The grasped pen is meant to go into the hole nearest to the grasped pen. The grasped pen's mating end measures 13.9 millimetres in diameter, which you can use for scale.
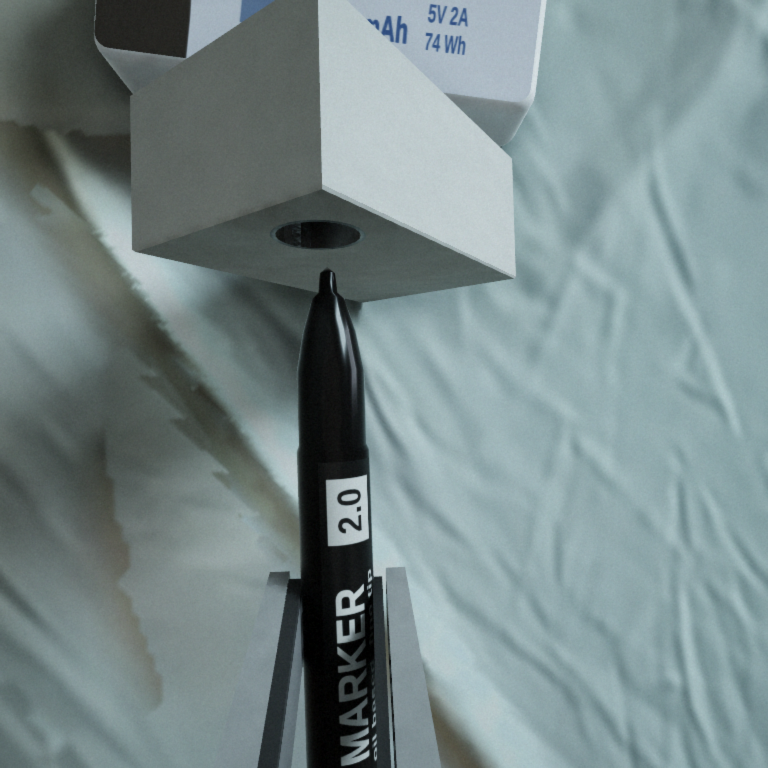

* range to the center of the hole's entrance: 11.3 cm
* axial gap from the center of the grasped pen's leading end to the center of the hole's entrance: 6.3 mm
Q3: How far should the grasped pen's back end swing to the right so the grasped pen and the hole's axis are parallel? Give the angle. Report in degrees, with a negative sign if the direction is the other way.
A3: -1
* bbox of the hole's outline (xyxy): [275, 221, 360, 248]
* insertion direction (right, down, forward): [-0.03, -1.00, 0.03]
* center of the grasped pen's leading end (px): (327, 266)
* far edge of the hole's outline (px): (318, 248)
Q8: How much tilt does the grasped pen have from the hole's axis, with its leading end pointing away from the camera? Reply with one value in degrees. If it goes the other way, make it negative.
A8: 0
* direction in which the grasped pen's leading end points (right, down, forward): [-0.03, -1.00, 0.02]
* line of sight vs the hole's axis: 73 deg
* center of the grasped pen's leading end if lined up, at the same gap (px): (319, 266)
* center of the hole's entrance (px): (318, 236)
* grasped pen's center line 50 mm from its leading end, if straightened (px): (332, 508)
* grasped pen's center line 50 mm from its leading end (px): (335, 507)
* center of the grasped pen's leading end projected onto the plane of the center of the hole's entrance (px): (326, 236)
